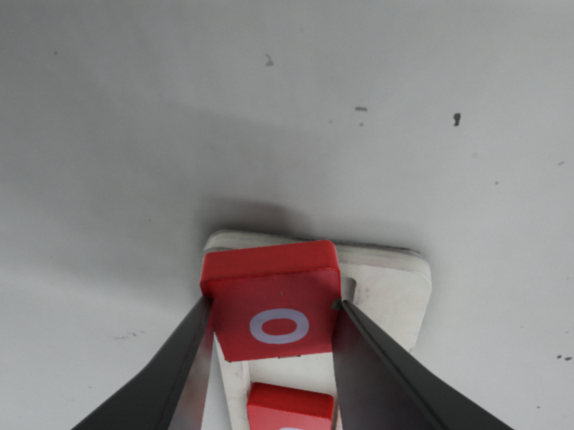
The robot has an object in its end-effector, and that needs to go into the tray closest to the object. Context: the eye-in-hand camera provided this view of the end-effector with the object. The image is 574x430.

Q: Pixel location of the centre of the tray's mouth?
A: (291, 347)
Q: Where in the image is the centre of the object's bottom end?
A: (276, 291)
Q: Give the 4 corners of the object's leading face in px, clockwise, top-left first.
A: (201, 252), (334, 237), (338, 323), (228, 334)
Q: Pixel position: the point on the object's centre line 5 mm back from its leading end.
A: (276, 306)
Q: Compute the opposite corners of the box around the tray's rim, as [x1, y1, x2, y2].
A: [229, 261, 358, 411]
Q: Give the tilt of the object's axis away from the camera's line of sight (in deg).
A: 47.6 deg
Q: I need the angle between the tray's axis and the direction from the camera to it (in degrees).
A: 56.1 deg
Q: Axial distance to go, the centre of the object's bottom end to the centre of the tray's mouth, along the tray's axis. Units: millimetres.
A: 5.5 mm
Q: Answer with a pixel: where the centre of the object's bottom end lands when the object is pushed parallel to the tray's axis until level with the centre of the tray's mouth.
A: (280, 275)
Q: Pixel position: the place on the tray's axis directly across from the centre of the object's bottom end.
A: (288, 362)
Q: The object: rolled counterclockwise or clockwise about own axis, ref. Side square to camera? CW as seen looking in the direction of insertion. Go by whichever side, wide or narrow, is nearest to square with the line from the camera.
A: Counterclockwise
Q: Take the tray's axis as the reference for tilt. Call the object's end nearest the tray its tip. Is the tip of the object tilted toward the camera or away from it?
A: away
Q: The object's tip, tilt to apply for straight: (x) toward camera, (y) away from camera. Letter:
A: x
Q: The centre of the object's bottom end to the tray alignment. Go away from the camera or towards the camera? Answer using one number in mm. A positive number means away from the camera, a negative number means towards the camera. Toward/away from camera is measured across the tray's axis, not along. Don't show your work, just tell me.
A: 30.9
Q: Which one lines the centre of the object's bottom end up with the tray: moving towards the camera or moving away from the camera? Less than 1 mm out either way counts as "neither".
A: Away
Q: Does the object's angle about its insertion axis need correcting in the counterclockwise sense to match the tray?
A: No.
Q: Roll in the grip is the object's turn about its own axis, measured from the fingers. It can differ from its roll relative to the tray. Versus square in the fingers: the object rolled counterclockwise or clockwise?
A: Counterclockwise
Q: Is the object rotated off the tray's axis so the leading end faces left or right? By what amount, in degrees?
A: Left, 12.8 deg
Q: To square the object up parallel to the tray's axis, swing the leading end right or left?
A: Right
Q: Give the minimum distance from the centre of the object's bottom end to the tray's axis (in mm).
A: 31.9 mm
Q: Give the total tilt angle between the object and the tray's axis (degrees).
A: 13.1 deg
